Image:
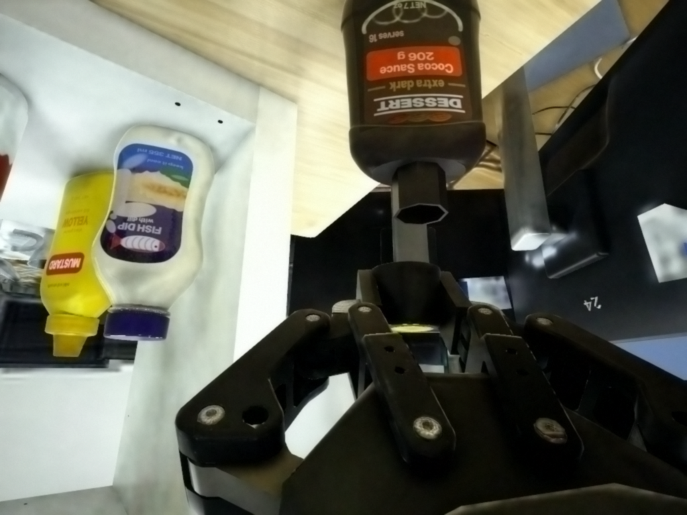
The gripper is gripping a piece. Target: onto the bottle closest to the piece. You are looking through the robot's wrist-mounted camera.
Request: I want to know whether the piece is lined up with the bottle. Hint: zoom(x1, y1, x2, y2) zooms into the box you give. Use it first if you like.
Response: zoom(310, 150, 540, 380)
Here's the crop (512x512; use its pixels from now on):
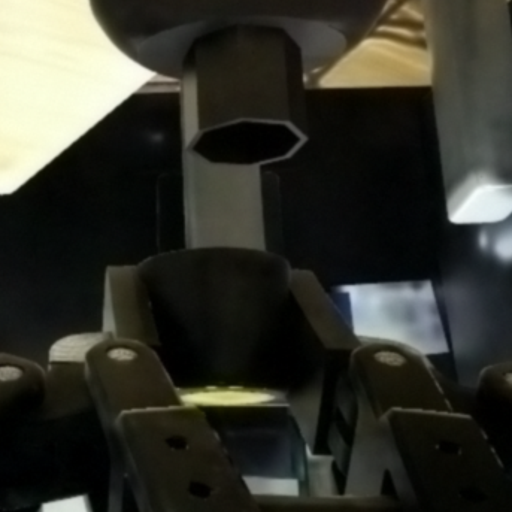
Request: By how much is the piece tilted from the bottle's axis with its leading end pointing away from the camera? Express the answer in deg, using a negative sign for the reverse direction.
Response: 0
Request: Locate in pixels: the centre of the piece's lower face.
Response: [211, 269]
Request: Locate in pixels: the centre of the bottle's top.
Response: [245, 144]
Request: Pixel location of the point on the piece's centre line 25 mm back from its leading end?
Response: [216, 390]
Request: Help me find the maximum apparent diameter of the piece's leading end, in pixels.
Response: 155 px
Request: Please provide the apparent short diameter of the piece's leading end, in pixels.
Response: 42 px
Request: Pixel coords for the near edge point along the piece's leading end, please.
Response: [207, 246]
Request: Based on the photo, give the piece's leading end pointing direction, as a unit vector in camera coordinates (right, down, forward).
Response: [0.01, -0.95, 0.31]
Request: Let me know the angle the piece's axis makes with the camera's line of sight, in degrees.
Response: 74°
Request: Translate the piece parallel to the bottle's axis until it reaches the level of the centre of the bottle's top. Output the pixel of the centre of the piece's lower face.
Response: [205, 143]
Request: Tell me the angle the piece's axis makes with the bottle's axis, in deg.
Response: 0°
